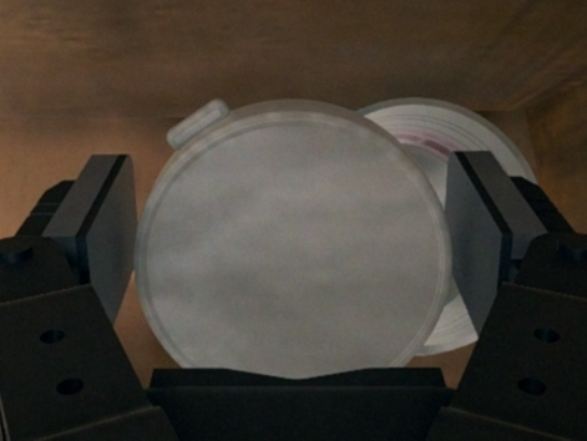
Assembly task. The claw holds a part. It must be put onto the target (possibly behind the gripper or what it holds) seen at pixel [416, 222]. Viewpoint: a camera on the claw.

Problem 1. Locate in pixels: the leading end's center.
(291, 244)
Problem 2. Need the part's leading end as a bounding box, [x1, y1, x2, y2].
[142, 98, 440, 378]
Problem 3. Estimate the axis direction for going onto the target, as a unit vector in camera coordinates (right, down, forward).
[0.04, 0.15, 0.99]
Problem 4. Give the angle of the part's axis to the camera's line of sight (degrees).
21°
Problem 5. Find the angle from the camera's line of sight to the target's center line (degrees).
9°
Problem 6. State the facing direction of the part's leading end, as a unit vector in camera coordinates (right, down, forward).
[0.02, -0.24, 0.97]
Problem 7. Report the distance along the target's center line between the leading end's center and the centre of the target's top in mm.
Unclear when looking along the axis: about 3 to 21 mm. A side view would help.
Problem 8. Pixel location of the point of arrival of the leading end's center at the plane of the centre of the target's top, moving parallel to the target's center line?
(291, 246)
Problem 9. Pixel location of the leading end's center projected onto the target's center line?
(428, 218)
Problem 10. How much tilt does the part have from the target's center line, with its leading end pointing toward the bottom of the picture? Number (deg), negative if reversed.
-23
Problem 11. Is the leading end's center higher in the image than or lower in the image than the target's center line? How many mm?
Lower, 4.6 mm
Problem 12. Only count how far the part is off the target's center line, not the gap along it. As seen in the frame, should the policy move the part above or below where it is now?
Above
